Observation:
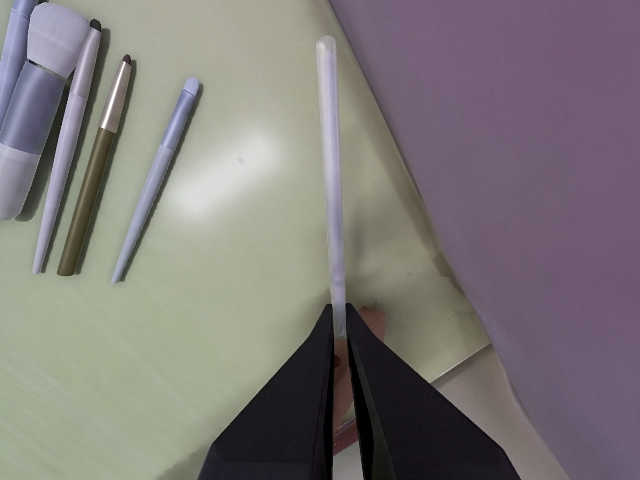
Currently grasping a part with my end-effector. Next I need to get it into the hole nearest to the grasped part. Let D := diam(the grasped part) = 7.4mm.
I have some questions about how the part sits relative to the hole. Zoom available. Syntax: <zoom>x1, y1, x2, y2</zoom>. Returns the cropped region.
<zoom>290, 270, 400, 380</zoom>
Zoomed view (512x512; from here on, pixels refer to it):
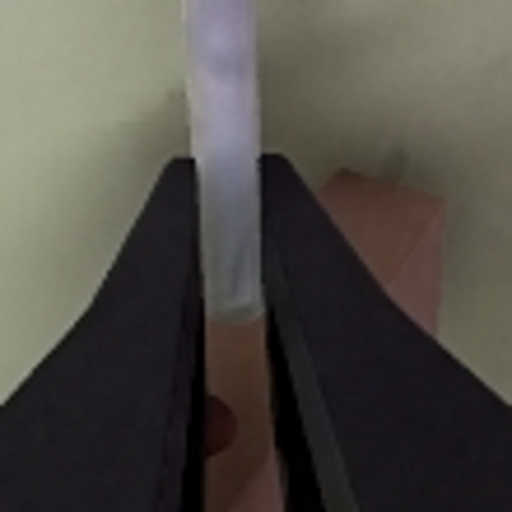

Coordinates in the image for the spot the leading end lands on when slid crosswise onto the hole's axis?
(192, 306)

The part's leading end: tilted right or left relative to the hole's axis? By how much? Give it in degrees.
Right, 3°

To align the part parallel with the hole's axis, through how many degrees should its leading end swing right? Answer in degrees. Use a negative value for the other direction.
-3

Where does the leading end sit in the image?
(233, 309)

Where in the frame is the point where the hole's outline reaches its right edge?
(238, 425)

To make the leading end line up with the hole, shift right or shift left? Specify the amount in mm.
Left, 4.7 mm

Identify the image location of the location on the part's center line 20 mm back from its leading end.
(226, 160)

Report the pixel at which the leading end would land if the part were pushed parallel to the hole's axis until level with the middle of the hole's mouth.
(231, 426)

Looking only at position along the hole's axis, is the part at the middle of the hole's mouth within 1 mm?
No

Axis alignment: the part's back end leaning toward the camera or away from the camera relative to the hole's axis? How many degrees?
Toward, 7°

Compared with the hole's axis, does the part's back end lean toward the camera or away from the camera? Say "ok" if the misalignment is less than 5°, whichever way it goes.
Toward

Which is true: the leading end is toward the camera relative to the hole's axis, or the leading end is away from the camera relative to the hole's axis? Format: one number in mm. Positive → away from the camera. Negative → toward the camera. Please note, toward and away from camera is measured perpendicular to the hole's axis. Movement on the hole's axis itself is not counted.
-0.2

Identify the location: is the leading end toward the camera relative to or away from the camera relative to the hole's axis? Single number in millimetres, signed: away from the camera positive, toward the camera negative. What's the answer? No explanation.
-0.2

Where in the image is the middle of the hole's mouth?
(191, 422)

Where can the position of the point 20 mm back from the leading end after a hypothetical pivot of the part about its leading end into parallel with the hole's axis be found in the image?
(236, 149)

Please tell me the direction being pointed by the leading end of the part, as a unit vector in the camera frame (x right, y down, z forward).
[0.07, 0.95, 0.29]
